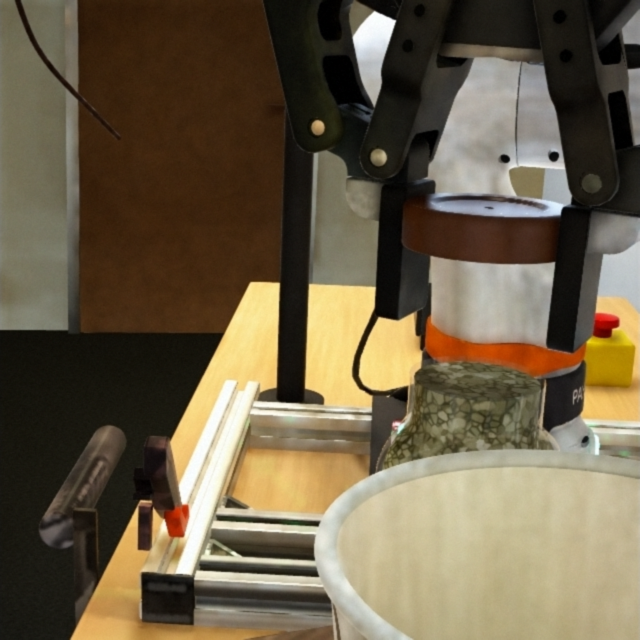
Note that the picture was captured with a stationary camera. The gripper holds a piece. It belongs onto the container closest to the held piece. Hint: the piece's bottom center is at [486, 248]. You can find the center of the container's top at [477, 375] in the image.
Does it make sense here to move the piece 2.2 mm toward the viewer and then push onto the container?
Yes. It's already straight, so go ahead.
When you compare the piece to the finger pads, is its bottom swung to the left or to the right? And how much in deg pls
Right, 1°
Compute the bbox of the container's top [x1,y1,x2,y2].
[409, 355, 546, 397]
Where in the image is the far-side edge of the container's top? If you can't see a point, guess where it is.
[478, 356]
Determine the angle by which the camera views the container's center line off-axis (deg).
73°
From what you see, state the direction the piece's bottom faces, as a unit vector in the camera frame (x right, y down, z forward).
[-0.04, 0.97, 0.24]
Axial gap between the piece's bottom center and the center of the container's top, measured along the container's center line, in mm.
34.7 mm
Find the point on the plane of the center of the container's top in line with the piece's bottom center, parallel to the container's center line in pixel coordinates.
[475, 372]
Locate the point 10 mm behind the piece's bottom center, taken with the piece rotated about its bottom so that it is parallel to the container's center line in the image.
[489, 210]
